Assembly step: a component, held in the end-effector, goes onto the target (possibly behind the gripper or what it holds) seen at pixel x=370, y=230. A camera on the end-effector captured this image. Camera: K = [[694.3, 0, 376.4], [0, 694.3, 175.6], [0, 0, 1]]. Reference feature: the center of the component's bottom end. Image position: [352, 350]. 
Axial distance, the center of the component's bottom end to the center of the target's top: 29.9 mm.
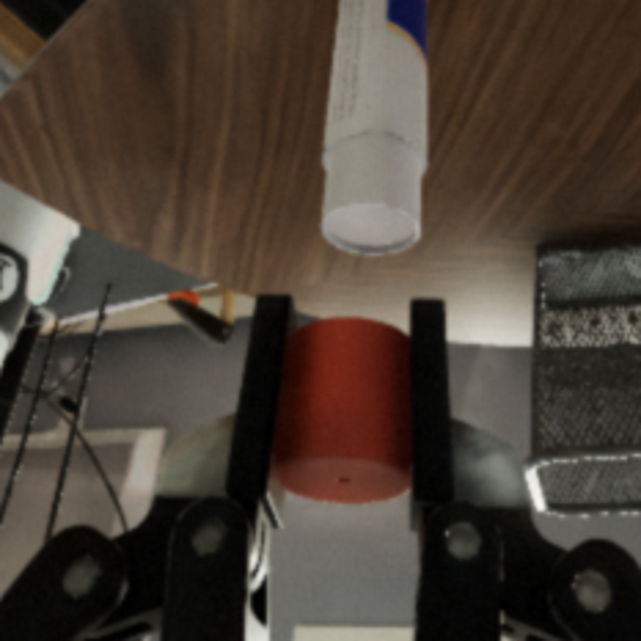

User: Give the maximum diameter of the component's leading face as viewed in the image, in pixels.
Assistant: 130
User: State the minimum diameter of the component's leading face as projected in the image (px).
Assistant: 64
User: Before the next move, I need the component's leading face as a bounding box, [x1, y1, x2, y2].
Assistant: [287, 315, 417, 380]
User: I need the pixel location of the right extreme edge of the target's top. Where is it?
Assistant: [420, 233]
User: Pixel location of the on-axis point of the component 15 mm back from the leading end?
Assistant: [347, 421]
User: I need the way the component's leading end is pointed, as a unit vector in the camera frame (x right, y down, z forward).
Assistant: [0.04, -0.73, 0.68]
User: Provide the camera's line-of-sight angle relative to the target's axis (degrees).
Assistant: 58.9
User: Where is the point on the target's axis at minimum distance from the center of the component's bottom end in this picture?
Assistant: [364, 354]
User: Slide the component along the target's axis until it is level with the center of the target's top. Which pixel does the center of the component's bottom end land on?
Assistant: [360, 225]
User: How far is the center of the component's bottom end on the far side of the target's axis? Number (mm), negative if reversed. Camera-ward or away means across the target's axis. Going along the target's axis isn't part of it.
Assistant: -1.9
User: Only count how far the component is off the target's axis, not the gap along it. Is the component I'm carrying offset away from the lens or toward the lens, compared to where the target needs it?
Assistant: It's offset toward the lens.
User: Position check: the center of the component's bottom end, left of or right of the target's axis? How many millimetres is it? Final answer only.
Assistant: 2.4 mm left
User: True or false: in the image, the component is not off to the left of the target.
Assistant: False
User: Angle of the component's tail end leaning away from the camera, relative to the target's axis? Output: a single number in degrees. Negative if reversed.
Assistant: -7.2
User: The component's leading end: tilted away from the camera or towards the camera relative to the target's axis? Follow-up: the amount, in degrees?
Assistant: 7.2° away
